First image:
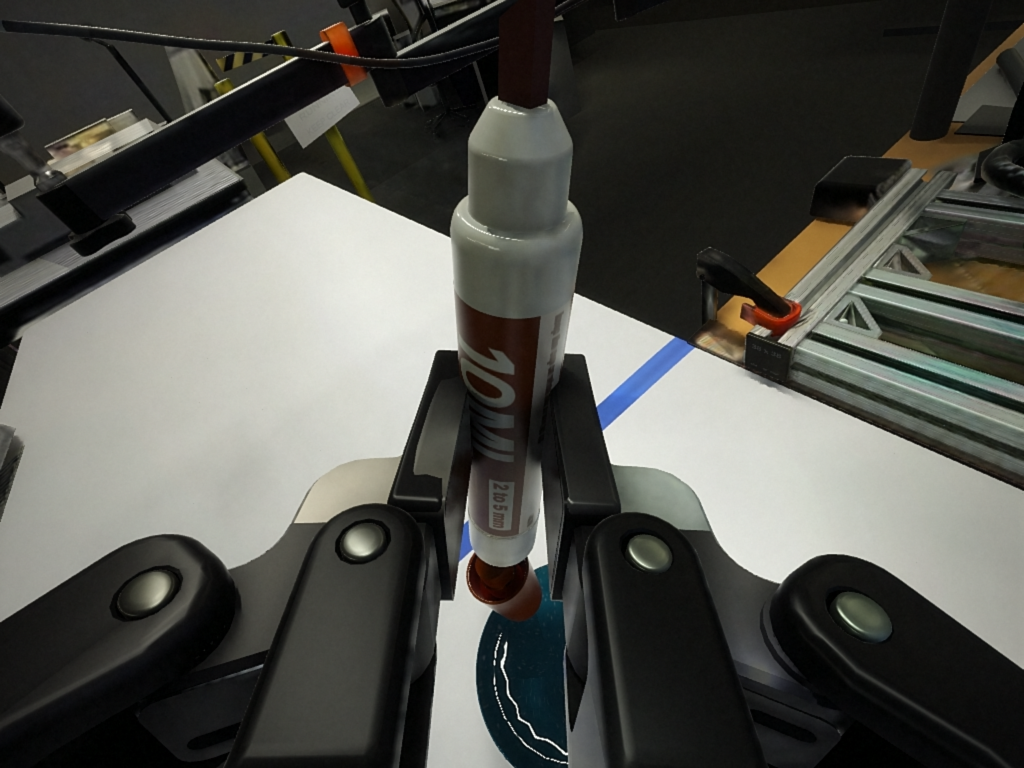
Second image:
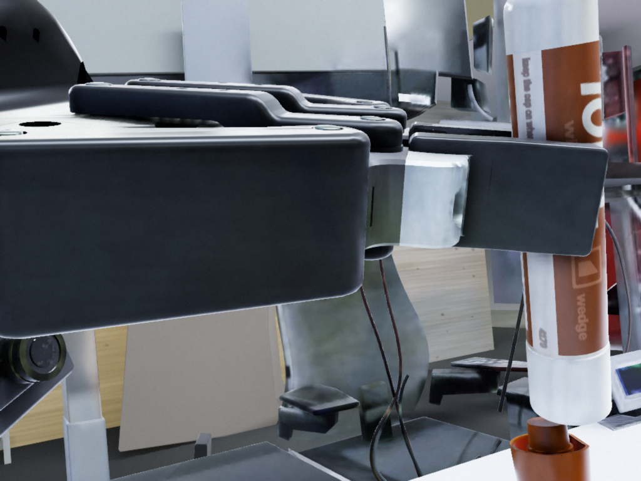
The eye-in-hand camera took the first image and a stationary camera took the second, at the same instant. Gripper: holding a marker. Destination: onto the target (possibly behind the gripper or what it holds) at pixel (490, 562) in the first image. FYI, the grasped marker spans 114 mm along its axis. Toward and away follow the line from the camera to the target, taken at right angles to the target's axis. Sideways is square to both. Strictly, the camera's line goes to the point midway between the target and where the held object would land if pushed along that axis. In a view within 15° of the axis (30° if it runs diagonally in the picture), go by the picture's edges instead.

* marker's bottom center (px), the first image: [502, 534]
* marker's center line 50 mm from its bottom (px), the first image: [508, 418]
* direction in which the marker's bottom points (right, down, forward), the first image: [-0.04, 0.68, 0.73]
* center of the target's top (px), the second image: [546, 421]
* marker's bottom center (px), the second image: [569, 404]
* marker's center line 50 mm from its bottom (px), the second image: [559, 200]
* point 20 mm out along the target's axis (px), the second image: [536, 339]
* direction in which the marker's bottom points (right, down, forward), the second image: [0.16, 0.95, 0.27]
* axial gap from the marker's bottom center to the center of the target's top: 5 mm
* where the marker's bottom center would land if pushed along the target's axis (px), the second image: [572, 425]
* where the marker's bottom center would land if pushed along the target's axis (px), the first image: [508, 542]
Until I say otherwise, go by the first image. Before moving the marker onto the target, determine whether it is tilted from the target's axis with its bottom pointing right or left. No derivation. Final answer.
left
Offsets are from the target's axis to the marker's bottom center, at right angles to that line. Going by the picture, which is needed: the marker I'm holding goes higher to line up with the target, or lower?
lower
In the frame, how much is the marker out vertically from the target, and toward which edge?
5 mm, toward the top edge
